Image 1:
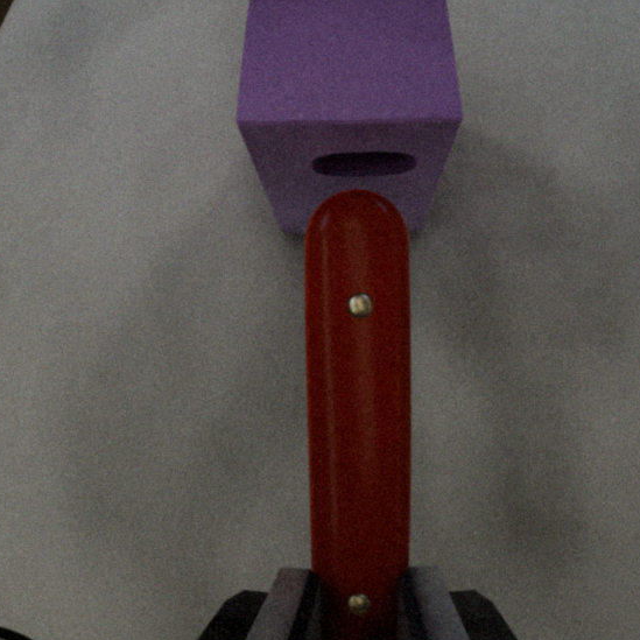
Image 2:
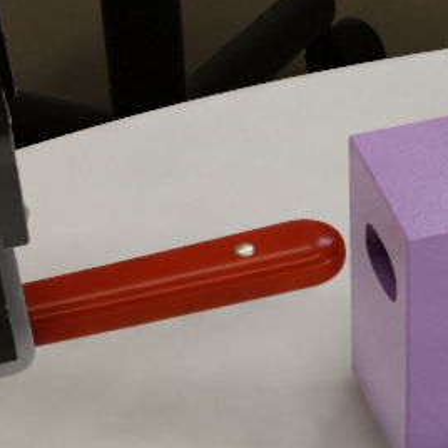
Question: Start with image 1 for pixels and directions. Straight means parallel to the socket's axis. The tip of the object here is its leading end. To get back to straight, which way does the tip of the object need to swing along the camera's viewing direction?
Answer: Away from the camera
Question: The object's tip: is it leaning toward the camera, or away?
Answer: toward
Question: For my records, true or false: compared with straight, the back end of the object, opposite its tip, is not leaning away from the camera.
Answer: False
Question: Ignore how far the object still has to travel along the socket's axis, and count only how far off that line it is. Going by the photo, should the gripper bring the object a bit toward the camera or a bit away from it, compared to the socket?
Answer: A bit away from the camera, 5 mm.
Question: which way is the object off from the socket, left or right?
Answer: left
